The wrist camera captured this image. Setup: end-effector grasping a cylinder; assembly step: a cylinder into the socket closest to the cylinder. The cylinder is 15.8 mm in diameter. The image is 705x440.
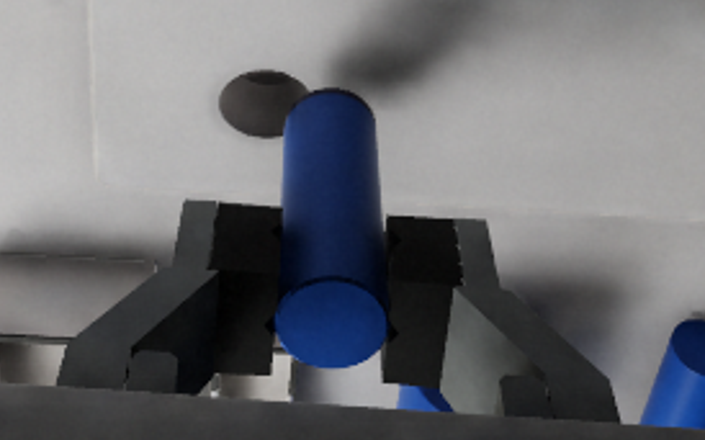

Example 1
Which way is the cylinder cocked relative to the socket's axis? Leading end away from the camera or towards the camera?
Away
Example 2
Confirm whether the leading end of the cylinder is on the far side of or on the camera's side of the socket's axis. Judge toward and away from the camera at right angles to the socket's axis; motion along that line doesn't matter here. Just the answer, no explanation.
Camera's side
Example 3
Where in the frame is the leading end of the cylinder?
(330, 126)
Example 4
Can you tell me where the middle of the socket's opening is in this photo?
(266, 105)
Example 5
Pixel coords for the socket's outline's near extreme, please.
(266, 70)
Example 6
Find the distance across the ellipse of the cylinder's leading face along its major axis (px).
92
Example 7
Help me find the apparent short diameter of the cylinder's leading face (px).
78
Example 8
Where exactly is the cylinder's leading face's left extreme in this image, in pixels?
(284, 124)
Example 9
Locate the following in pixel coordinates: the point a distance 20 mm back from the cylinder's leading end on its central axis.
(330, 196)
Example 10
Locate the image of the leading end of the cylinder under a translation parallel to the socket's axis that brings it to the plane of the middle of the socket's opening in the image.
(330, 91)
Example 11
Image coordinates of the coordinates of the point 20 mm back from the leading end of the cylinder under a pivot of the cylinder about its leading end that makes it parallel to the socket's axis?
(330, 218)
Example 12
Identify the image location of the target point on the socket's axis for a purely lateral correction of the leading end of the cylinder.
(264, 140)
